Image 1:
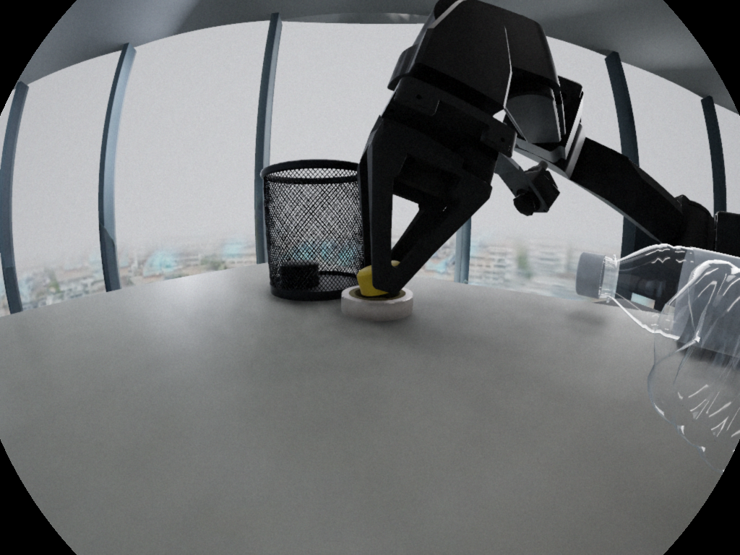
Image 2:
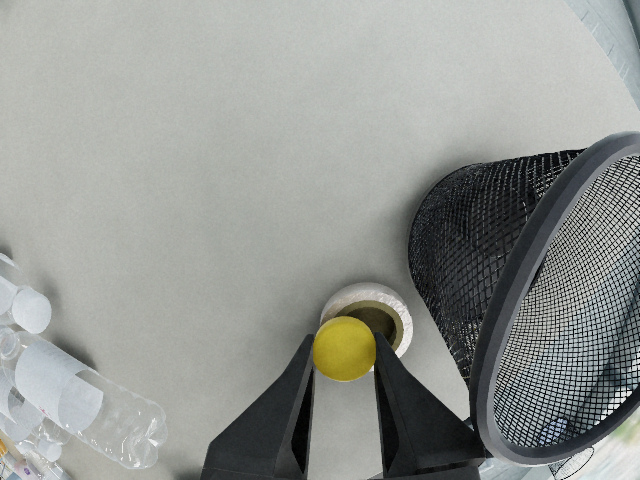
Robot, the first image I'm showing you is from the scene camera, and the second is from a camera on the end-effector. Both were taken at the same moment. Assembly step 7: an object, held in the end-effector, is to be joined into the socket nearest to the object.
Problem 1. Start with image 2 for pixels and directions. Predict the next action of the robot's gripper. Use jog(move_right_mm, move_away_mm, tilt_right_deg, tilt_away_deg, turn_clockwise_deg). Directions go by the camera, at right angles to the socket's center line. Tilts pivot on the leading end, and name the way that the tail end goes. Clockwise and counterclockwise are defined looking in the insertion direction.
jog(11.1, -1.5, -1, 15, 0)
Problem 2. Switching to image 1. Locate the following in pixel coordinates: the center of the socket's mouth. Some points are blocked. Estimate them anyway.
x=377, y=292
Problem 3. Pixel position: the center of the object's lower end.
x=383, y=286
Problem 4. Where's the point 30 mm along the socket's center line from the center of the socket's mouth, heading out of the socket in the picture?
x=377, y=246
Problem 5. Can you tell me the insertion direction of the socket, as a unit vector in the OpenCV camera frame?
[0.00, 0.98, 0.21]
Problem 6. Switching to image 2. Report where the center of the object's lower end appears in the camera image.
x=344, y=345
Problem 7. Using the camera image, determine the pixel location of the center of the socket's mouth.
x=366, y=334
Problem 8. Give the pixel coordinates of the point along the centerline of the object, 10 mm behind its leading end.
x=344, y=351
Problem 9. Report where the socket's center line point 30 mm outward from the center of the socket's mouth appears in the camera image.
x=371, y=370
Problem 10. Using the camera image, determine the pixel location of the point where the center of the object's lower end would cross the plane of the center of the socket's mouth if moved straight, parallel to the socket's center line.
x=344, y=338
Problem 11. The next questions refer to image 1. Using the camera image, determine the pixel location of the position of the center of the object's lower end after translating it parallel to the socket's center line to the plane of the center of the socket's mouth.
x=383, y=297
